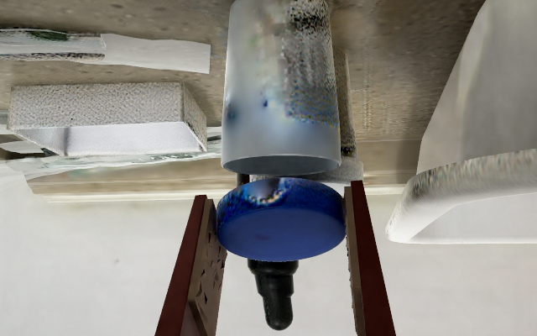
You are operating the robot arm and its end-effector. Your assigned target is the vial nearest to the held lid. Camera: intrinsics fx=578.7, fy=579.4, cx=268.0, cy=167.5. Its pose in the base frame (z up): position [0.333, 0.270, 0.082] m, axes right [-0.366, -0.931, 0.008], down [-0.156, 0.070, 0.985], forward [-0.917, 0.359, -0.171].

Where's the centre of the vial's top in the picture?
(281, 166)

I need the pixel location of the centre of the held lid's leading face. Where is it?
(280, 209)

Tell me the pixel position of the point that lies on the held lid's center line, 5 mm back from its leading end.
(281, 224)

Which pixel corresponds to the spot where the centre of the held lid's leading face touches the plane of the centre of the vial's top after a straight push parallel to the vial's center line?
(280, 170)

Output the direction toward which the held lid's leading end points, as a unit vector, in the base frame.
[-0.34, 0.16, -0.93]

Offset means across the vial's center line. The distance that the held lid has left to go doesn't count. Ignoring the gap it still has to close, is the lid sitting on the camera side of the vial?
No

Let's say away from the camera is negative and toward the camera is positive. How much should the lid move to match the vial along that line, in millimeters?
+7.5 mm

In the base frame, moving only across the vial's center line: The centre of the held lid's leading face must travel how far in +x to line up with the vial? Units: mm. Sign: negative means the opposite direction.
+7.0

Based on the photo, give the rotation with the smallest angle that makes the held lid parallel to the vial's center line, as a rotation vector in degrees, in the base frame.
[-9, -20, 0]

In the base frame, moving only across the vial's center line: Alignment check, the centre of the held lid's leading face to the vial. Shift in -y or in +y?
-y

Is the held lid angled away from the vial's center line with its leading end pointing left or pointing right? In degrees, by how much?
1.8° left

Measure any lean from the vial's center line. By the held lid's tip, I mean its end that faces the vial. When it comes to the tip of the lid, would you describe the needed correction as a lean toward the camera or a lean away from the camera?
Toward

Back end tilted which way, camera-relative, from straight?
Toward the camera.
